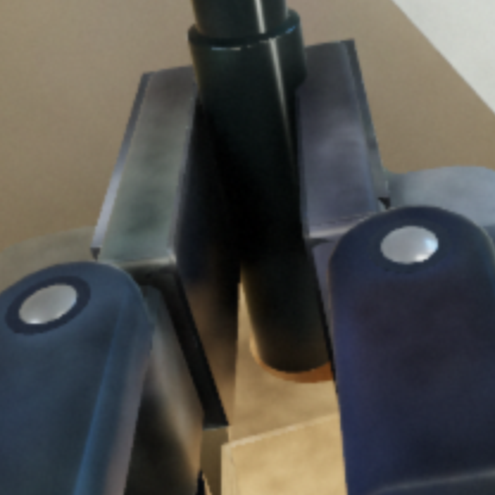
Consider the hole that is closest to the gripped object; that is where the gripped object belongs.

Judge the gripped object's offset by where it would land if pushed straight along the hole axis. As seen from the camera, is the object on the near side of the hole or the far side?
near
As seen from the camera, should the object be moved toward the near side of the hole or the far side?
far
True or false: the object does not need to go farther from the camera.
False
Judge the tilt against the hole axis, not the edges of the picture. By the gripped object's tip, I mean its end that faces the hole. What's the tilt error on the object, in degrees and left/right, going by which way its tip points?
2° right
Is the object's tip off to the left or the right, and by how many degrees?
The right, 2°
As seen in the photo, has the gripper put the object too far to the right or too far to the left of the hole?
It has put it too far to the left.
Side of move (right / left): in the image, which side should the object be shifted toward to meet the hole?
Right
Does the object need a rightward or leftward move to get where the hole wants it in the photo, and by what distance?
Rightward, 2.1 mm
